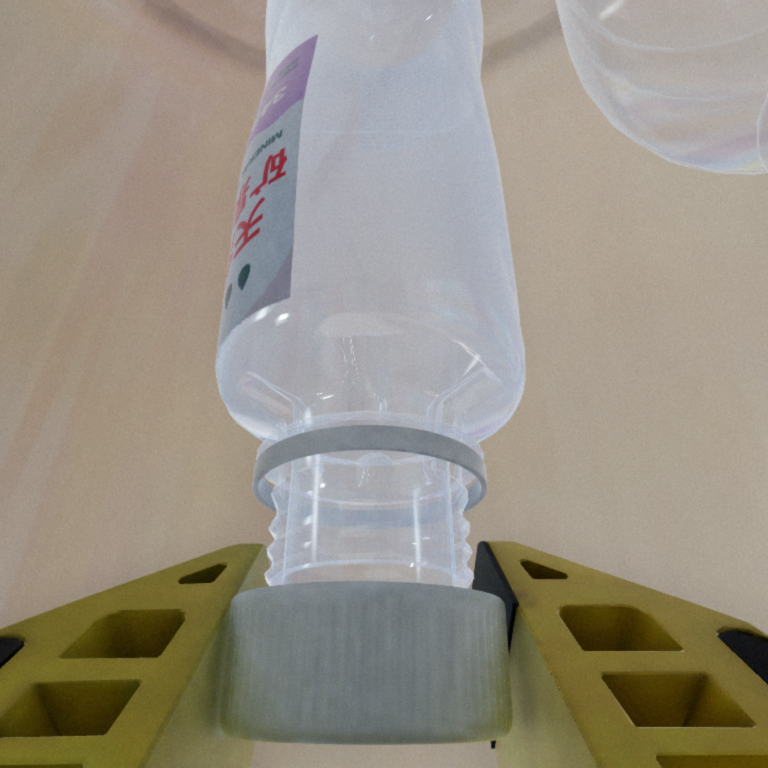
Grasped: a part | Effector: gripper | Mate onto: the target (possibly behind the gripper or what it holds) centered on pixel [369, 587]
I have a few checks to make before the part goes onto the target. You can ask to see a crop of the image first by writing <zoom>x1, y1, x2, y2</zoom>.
<zoom>170, 358, 580, 768</zoom>
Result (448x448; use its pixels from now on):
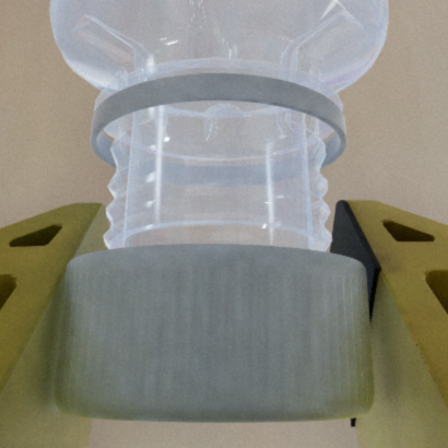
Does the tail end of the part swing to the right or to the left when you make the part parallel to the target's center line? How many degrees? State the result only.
0.5 deg right
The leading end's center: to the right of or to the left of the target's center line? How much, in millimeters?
0.1 mm left
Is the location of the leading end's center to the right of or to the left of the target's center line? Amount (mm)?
0.1 mm left
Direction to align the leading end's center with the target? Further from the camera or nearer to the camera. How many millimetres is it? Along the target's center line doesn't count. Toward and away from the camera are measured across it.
3.6 mm further
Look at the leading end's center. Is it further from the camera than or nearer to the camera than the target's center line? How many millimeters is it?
3.6 mm nearer
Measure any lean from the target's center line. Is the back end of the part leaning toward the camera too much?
No
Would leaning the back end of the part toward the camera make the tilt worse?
No
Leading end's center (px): [217, 269]
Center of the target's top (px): [217, 250]
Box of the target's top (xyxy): [102, 222, 332, 270]
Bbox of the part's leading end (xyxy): [68, 243, 365, 287]
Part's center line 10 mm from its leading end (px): [215, 364]
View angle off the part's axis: 82.3 deg
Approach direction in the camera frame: [0.00, -0.86, 0.51]
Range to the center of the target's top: 8.6 cm
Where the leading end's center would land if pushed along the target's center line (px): [217, 244]
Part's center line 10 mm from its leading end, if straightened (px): [216, 364]
